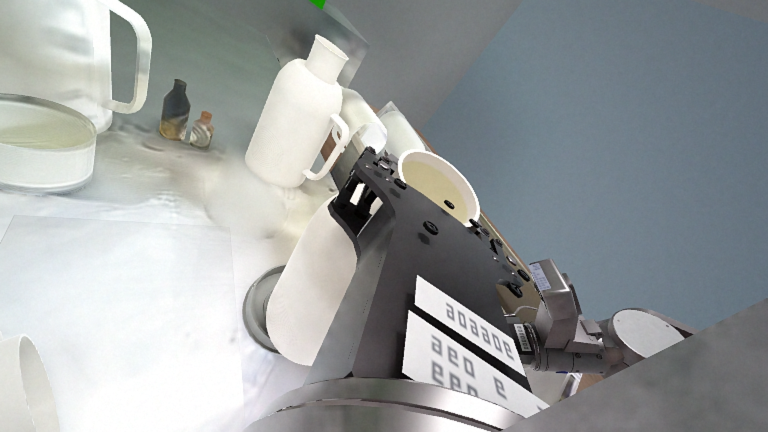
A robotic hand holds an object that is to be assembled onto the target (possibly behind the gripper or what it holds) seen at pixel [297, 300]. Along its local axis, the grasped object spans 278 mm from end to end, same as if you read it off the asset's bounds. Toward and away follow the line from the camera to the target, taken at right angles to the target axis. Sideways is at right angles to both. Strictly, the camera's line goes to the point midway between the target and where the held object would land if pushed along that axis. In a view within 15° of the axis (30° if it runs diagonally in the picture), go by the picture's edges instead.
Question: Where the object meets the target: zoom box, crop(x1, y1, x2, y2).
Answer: crop(190, 32, 590, 432)
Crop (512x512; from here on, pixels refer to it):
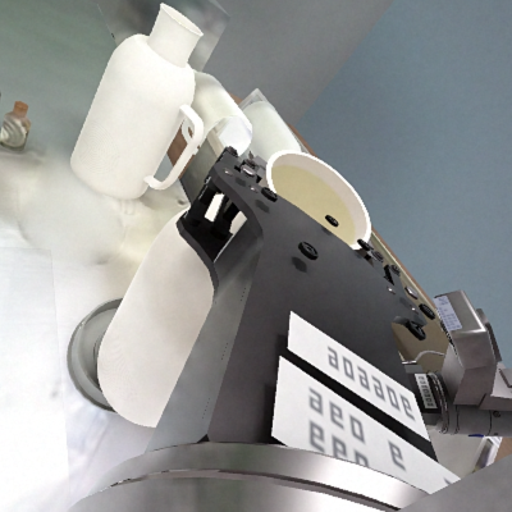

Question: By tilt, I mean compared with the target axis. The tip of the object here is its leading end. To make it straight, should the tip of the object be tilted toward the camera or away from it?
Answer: The tip should be tilted 13° toward the camera.

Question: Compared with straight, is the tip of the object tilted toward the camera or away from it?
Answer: The tip is tilted 13° away from the camera.

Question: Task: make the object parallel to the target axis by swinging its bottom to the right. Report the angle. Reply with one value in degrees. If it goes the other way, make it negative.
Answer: -1

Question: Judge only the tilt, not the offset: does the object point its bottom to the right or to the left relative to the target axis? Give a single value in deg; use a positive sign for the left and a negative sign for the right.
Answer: -1

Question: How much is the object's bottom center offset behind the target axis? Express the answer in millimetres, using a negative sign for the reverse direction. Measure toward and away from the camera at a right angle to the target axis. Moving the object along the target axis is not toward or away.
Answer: -2.6
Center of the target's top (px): [137, 343]
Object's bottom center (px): [162, 357]
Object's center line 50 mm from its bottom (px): [176, 343]
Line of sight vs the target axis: 33°
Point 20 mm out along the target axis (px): [144, 335]
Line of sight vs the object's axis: 21°
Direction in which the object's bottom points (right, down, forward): [-0.46, 0.55, 0.69]
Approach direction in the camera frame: [-0.57, 0.64, 0.52]
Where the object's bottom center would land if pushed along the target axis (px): [156, 364]
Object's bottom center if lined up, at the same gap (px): [143, 336]
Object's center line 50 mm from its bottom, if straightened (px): [184, 336]
